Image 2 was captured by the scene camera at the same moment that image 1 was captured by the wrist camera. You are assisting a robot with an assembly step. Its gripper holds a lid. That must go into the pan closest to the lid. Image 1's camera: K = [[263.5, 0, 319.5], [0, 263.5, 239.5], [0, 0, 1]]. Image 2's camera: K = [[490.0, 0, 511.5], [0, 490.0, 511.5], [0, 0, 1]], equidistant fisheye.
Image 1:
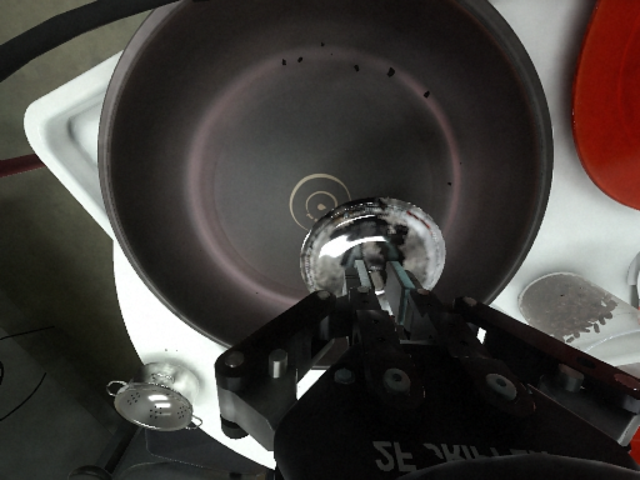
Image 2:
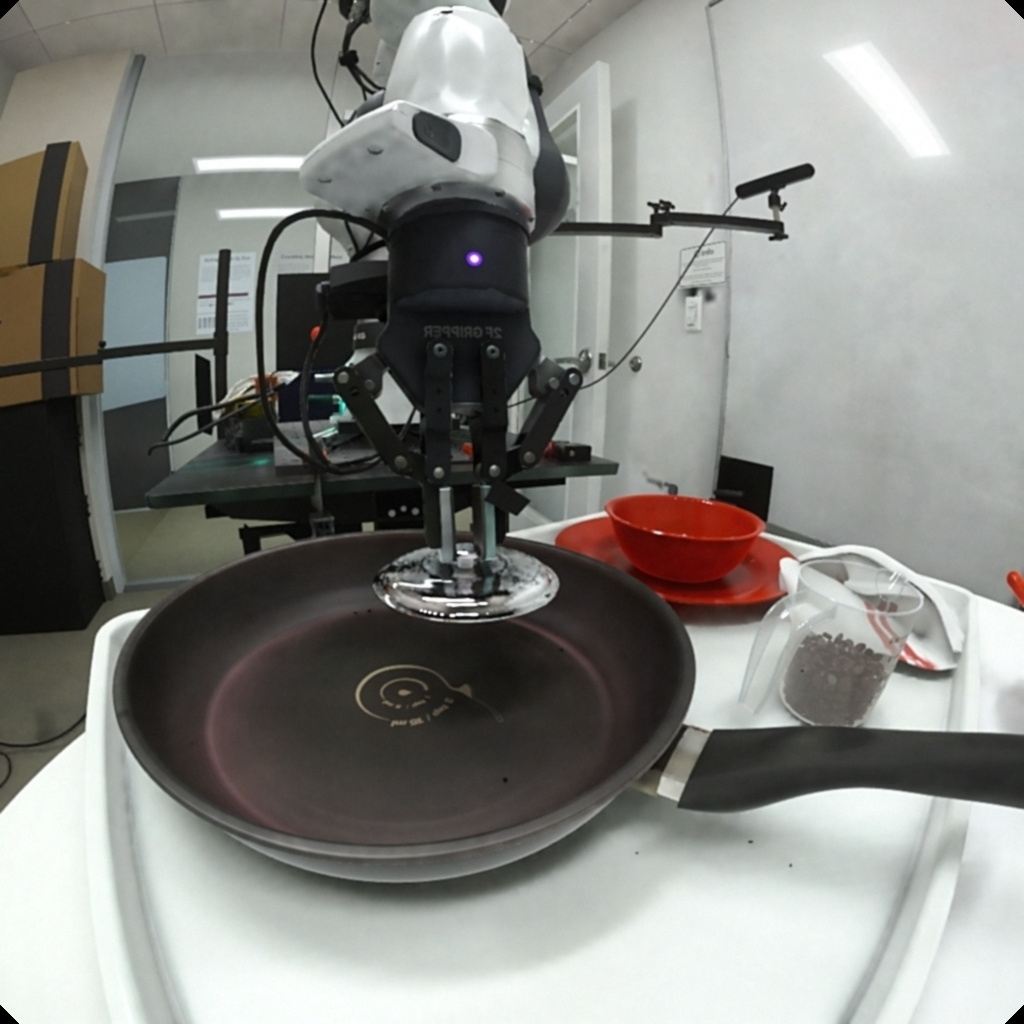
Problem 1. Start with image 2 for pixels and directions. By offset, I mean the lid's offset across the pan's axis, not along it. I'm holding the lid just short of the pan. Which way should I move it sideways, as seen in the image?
Left.
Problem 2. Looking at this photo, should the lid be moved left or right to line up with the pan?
It should be moved left.
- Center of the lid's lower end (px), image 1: (371, 264)
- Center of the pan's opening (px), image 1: (320, 237)
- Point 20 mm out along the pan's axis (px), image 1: (319, 251)
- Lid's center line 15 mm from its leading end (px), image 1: (374, 277)
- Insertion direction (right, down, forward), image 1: [0.03, -0.49, 0.87]
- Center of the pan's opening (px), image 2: (399, 614)
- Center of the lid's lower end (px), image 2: (465, 580)
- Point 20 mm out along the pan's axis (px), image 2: (397, 580)
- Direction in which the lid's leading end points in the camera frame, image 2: [-0.02, 0.97, 0.25]
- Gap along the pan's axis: 20.5 mm
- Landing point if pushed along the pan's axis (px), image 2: (466, 615)
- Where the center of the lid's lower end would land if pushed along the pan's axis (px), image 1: (367, 248)
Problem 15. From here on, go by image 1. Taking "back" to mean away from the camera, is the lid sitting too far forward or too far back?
too far back
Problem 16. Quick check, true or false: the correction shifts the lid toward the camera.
True
